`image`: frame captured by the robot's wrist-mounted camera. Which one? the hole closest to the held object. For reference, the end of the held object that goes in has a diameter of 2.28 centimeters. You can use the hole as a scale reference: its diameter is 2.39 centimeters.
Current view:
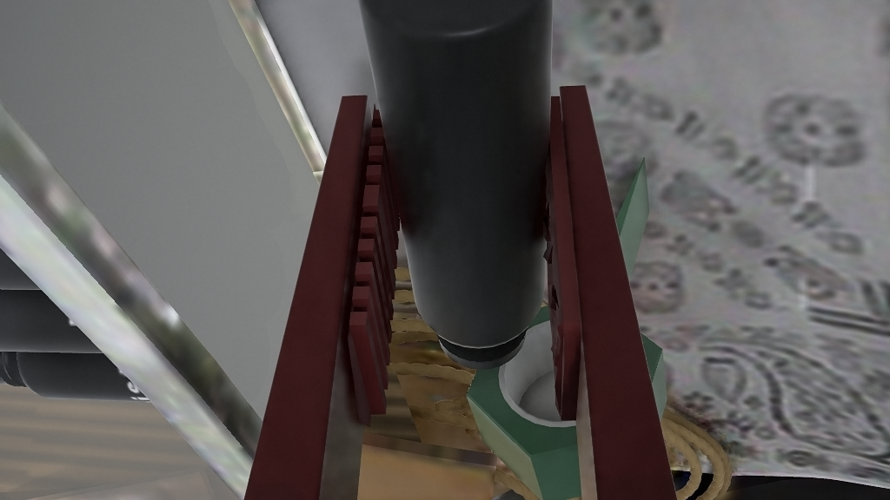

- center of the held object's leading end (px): [482, 333]
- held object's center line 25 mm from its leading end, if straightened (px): [454, 246]
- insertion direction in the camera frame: [0.22, 0.66, 0.72]

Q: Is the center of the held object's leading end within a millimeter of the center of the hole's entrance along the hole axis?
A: no
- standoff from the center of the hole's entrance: 16 mm

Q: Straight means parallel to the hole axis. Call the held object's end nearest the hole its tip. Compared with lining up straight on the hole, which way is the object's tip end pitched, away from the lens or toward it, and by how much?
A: Away from the lens, 9°

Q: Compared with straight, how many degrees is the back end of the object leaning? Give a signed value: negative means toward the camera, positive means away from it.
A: -9°
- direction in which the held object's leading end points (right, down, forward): [0.08, 0.56, 0.82]
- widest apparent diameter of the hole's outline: 119 px
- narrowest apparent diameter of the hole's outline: 97 px

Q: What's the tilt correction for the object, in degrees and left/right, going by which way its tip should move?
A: 7° right

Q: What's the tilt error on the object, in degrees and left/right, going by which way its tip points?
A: 7° left
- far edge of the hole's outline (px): [549, 325]
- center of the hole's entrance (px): [563, 370]
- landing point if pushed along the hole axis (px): [496, 379]
